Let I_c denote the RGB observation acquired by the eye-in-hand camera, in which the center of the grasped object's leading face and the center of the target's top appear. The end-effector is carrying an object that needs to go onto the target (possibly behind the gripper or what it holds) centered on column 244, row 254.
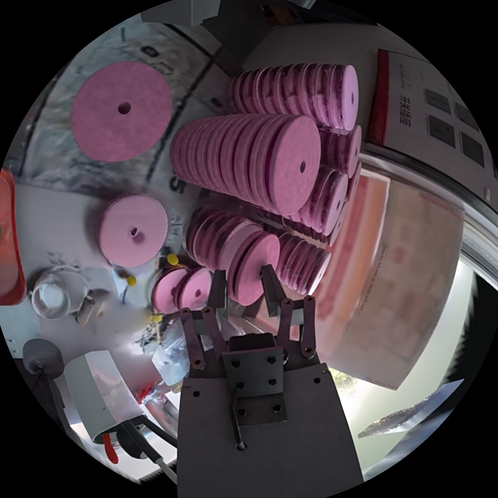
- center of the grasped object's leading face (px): [250, 266]
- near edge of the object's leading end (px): [233, 256]
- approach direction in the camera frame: [-0.76, -0.41, 0.50]
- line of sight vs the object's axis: 64 degrees
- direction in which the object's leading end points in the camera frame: [-0.82, -0.33, 0.47]
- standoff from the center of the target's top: 25 mm
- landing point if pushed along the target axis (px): [235, 257]
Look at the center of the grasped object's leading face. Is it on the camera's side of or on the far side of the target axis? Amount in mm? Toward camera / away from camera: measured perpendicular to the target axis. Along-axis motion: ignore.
Unclear from this view: somewhere between 22 mm to the camera's side and 10 mm to the camera's side. I'd look again from closer, or from another side.
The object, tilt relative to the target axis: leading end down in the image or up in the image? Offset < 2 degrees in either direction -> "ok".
down
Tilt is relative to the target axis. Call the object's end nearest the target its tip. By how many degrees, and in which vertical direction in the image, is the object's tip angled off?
6° down
